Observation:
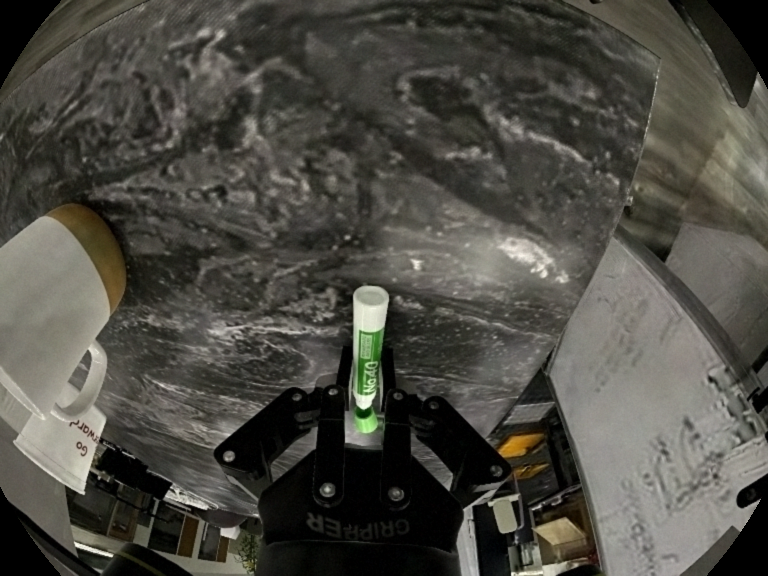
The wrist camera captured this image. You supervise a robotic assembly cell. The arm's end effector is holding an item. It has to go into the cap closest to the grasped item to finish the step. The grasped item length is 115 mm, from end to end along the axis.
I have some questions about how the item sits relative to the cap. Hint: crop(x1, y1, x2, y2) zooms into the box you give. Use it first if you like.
crop(300, 350, 400, 450)
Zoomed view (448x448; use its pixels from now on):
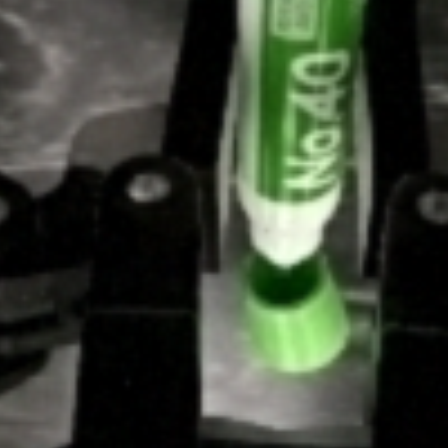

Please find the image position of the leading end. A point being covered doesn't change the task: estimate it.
(283, 269)

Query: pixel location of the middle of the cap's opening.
(284, 273)

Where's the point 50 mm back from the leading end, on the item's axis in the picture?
(294, 104)

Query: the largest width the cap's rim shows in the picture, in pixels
73 px

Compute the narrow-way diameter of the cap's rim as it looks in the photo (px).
61 px

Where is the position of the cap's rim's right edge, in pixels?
(319, 265)

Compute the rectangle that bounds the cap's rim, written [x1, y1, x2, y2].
[248, 243, 320, 304]

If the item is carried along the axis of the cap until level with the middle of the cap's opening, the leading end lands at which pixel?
(283, 270)

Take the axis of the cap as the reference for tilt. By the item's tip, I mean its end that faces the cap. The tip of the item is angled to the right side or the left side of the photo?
It is angled to the left side.

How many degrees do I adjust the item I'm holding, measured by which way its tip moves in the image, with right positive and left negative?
8°

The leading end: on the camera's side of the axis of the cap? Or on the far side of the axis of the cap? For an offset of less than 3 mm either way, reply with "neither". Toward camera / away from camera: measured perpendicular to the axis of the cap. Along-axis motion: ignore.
neither

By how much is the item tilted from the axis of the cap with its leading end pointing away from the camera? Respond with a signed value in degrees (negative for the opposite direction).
2
